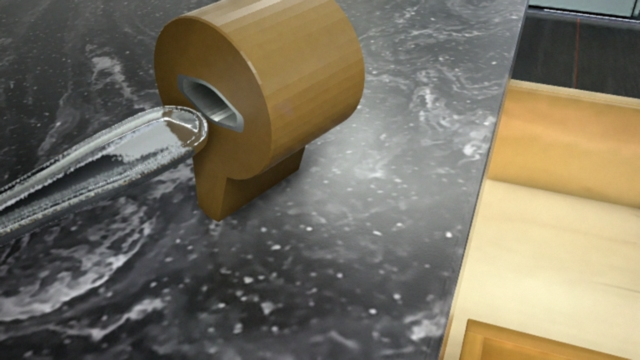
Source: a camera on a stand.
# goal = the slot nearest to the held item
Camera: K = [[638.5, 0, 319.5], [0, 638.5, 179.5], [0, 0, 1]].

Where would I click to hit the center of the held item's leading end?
[200, 117]
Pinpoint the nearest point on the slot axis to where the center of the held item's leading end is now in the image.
[205, 104]
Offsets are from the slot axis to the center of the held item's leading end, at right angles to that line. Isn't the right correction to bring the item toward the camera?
Yes
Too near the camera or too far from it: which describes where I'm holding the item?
Too far from it.
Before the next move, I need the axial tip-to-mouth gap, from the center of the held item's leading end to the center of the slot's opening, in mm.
1.4
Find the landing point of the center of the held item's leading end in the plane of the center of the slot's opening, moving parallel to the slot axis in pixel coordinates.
[204, 115]
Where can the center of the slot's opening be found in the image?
[209, 102]
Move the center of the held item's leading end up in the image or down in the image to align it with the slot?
Up
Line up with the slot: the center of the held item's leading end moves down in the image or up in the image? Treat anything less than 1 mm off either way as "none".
Up
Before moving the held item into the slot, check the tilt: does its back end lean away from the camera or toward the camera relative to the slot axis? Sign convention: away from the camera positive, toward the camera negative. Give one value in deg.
2
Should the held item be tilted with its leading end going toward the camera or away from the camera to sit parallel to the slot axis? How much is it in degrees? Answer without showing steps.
2° away
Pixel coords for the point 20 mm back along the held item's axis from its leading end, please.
[139, 147]
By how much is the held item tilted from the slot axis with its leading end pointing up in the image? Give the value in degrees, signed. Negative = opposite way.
-1
